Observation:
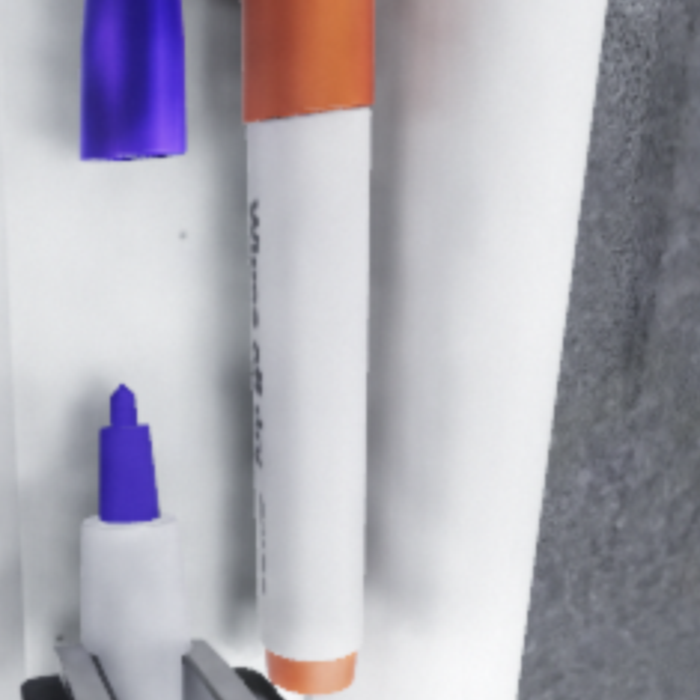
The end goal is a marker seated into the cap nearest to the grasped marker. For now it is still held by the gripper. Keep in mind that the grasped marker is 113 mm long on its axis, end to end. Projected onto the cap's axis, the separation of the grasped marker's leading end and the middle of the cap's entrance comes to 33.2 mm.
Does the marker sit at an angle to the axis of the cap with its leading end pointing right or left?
left
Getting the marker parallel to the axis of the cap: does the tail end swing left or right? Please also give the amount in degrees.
3 deg left
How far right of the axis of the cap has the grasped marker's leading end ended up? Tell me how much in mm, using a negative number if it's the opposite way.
-1.8
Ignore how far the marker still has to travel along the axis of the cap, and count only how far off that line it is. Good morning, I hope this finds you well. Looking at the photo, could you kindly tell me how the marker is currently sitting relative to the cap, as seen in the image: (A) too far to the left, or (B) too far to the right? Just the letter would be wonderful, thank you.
A
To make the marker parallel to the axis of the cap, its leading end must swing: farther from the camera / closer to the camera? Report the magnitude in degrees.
8 deg closer
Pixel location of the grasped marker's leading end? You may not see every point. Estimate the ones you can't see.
(122, 382)
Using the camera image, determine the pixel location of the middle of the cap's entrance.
(132, 158)
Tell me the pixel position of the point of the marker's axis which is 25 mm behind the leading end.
(130, 536)
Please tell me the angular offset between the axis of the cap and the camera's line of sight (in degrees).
88
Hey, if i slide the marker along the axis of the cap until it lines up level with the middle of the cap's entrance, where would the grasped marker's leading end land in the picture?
(119, 160)
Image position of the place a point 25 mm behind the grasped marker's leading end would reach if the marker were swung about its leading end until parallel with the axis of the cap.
(123, 531)
